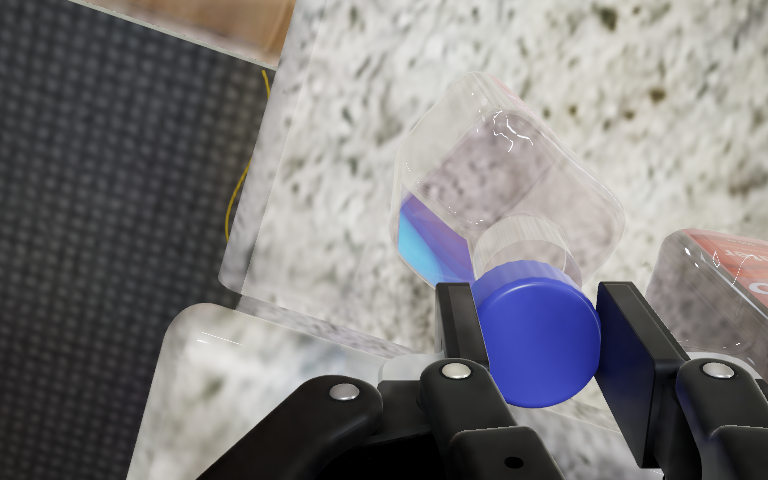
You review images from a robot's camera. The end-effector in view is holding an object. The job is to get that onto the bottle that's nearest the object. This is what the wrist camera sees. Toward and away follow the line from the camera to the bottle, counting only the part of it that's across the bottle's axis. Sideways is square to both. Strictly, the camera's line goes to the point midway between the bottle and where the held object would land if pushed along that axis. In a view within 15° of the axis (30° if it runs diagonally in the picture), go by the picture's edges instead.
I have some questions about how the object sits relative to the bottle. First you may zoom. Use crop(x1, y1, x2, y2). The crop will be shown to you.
crop(370, 170, 600, 400)
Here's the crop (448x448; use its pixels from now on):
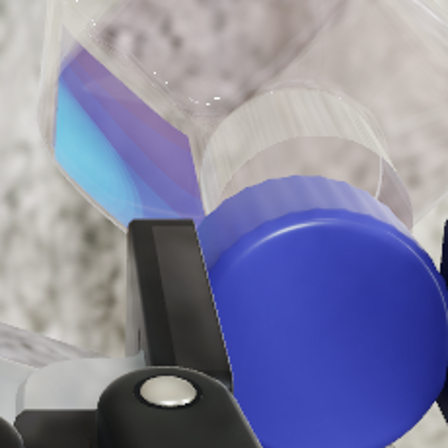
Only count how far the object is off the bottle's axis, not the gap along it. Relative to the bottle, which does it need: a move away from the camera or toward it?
toward
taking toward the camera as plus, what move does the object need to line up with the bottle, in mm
+3 mm
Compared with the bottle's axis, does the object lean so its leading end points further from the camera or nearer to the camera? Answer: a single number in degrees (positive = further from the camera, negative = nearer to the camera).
6
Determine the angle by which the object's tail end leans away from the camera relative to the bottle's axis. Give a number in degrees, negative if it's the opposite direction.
-6
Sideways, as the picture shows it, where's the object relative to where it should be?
Too far left
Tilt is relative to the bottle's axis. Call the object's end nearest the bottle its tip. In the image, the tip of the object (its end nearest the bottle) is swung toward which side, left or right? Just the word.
left
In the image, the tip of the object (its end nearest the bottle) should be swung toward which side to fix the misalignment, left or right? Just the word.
right
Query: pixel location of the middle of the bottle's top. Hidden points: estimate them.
[312, 230]
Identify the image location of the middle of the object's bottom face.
[298, 298]
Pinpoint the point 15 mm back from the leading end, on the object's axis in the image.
[321, 338]
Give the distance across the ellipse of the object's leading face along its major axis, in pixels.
256 px
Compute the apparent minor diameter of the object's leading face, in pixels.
241 px
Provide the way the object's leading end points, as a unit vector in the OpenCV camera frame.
[0.01, -0.19, 0.98]
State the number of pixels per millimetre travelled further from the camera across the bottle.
7.2
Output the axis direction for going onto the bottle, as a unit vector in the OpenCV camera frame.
[0.03, -0.31, 0.95]
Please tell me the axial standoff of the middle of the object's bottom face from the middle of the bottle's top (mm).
12 mm
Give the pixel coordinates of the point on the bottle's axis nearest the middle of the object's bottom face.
[326, 266]
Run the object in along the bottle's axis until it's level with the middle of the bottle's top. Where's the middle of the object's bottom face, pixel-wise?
[286, 260]
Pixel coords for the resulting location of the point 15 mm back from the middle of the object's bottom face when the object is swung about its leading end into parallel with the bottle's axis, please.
[316, 353]
